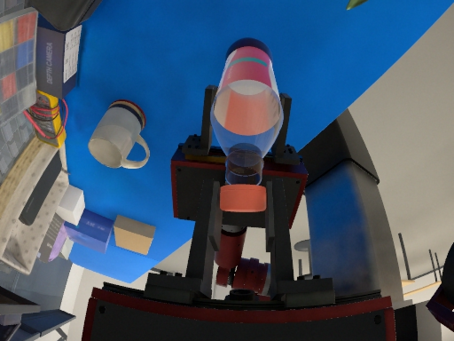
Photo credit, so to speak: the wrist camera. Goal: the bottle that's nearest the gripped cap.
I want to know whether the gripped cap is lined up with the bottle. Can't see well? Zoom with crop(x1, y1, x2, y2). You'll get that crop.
crop(210, 140, 310, 240)
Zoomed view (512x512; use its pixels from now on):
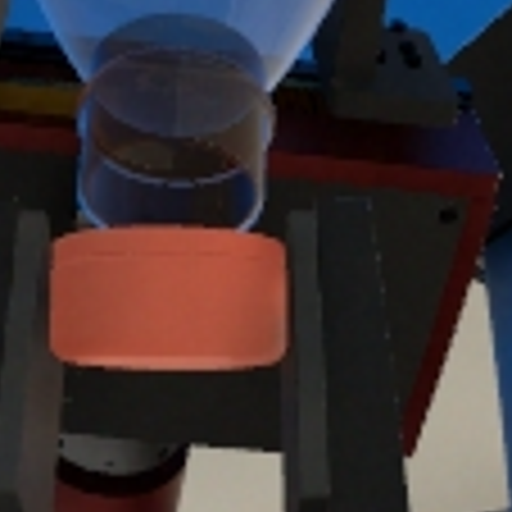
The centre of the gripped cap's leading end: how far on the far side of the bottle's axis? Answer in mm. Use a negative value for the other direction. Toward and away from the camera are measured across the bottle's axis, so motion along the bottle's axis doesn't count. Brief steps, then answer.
Leading end at x=169, y=244, bottle at x=170, y=197
Gap along the axis ≈ 10.9 mm
Pushed straight on, it lands at x=172, y=177
Its miss has a component of 20.0 px nearer to the camera
Scale that way ≈ 4.64 px/mm
Offset = 20.0 / 4.64 = 4.3 mm
=> -4.3
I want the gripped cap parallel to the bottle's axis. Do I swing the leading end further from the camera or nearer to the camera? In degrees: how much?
26° further
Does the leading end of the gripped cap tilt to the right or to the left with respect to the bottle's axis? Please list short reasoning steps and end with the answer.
Leading end at x=169, y=244
10 mm back along its center line: x=168, y=323
If it were straight, that would be at x=165, y=311
The difference has a component of 3.2 px to the right
At about 8.07 px/mm, that's 3.2 / 8.07 = 0.4 mm
Its tail end leans asin(0.4 / 10) = 2° that way, so its leading end points to the left
=> left
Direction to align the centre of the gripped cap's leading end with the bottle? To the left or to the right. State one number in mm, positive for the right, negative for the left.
-0.1
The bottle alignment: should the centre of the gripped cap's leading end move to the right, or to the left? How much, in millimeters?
0.1 mm left
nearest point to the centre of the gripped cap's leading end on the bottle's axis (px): x=167, y=263
